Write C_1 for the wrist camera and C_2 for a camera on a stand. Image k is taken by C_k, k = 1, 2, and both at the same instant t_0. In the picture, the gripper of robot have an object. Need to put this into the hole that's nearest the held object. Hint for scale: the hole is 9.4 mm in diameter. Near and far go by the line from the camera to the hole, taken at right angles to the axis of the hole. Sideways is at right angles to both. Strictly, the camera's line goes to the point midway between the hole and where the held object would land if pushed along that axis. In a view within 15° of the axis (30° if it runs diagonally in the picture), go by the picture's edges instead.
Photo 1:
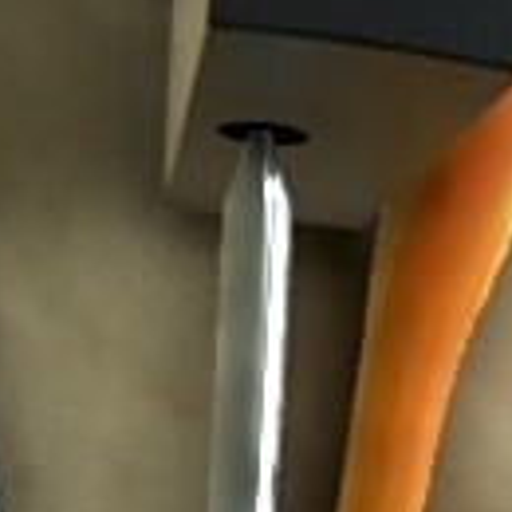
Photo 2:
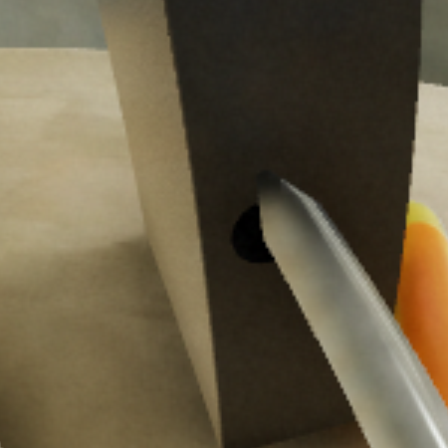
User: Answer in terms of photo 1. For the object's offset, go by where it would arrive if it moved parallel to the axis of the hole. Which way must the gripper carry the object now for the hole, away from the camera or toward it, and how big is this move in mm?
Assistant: Away from the camera, 10 mm.
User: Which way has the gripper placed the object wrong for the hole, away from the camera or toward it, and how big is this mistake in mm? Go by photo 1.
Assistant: Toward the camera, 10 mm.
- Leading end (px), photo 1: (260, 131)
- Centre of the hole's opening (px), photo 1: (263, 133)
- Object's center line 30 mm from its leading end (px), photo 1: (248, 422)
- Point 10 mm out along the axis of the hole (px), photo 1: (258, 221)
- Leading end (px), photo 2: (264, 178)
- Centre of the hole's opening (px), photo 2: (270, 231)
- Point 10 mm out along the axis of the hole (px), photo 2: (302, 289)
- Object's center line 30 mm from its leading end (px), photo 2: (398, 405)
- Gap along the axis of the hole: 3 mm
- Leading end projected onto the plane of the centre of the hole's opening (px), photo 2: (256, 165)
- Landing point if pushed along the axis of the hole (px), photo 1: (262, 108)
